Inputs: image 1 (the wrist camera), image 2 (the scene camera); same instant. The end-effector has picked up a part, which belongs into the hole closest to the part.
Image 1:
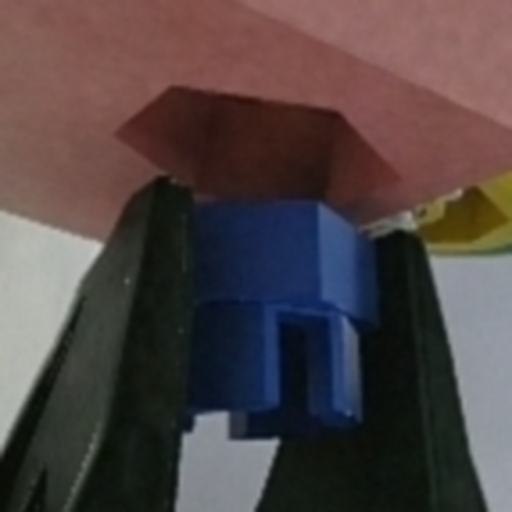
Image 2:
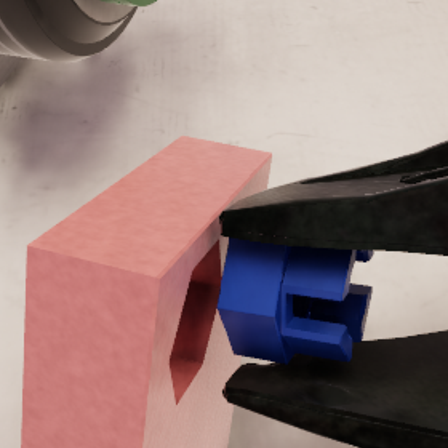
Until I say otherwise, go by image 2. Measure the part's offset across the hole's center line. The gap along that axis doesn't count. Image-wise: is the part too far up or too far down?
Too far up
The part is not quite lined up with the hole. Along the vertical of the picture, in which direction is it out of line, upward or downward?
Upward
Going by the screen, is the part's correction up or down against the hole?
The correction is down on the screen.
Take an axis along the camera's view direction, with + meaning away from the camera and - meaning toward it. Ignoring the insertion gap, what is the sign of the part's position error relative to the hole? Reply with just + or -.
+
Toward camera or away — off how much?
7 mm away from the camera.
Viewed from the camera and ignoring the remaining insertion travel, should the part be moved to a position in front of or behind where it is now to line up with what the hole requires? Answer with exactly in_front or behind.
in_front
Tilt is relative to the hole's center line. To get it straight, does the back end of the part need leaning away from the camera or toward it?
Away from the camera
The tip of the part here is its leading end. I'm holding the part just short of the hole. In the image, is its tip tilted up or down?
Down
